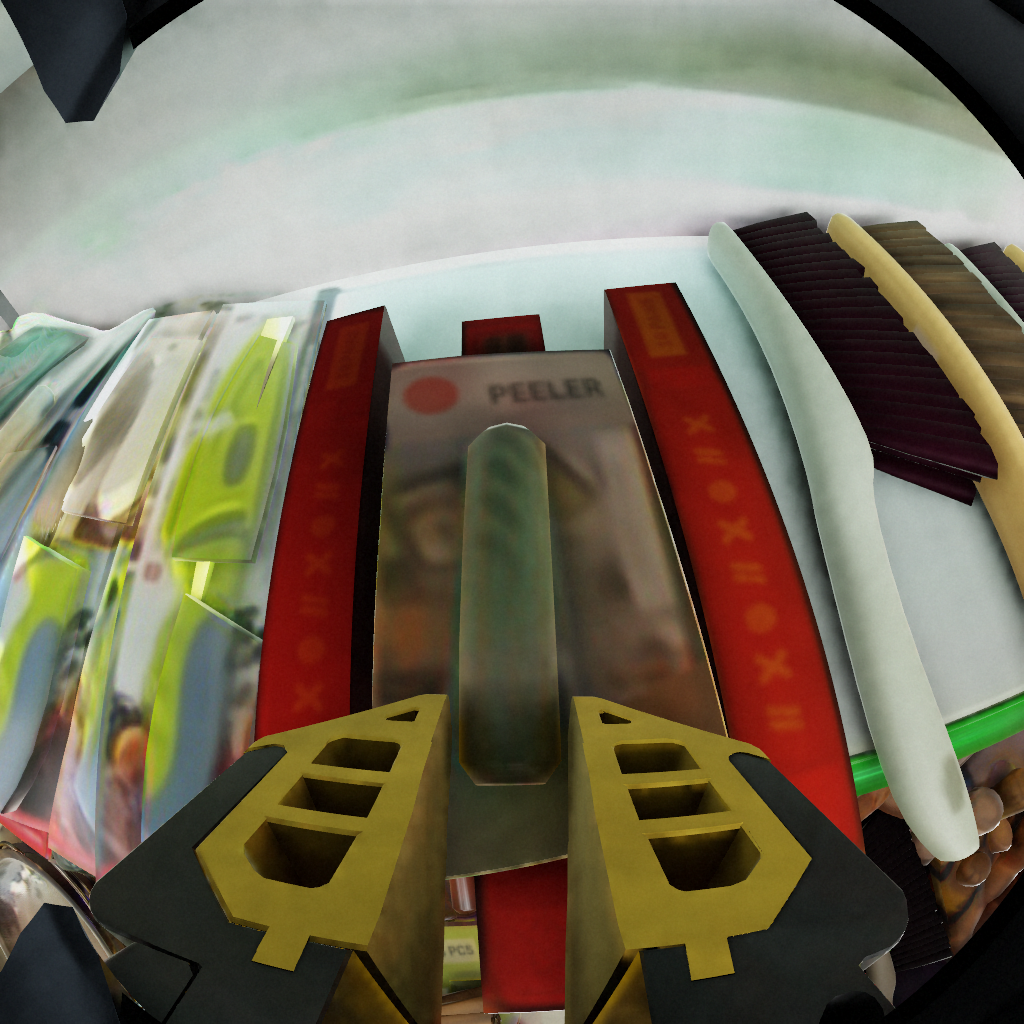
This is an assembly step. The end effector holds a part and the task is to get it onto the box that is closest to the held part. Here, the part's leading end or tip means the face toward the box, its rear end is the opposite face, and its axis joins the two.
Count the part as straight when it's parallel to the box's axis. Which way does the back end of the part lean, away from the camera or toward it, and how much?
Toward the camera, 2 degrees.
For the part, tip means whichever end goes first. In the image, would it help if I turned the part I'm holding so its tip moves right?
Yes
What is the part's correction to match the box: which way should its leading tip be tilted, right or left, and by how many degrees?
Right, 7 degrees
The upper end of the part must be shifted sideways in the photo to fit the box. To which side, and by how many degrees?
Left, 7°
